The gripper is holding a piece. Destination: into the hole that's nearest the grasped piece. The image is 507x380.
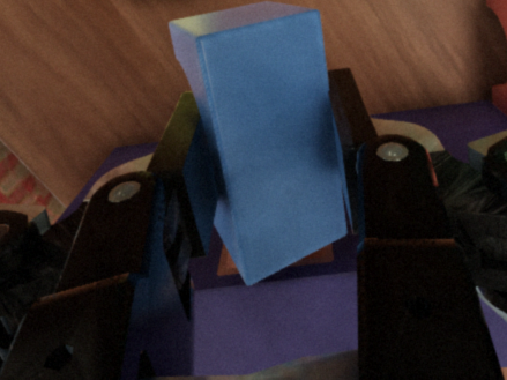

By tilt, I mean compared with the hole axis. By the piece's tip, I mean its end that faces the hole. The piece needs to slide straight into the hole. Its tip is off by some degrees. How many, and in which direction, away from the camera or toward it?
2 degrees, toward the camera.

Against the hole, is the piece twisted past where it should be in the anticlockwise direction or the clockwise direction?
anticlockwise

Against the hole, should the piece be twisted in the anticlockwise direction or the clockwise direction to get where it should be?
clockwise

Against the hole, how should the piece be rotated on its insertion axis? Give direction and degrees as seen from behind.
Clockwise 27°

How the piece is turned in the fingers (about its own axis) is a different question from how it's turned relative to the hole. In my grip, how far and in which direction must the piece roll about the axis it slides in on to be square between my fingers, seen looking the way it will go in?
26° clockwise

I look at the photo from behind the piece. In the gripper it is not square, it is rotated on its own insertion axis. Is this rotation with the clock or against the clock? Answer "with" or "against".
against

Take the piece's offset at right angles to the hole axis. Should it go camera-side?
No.

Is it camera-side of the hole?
Yes.
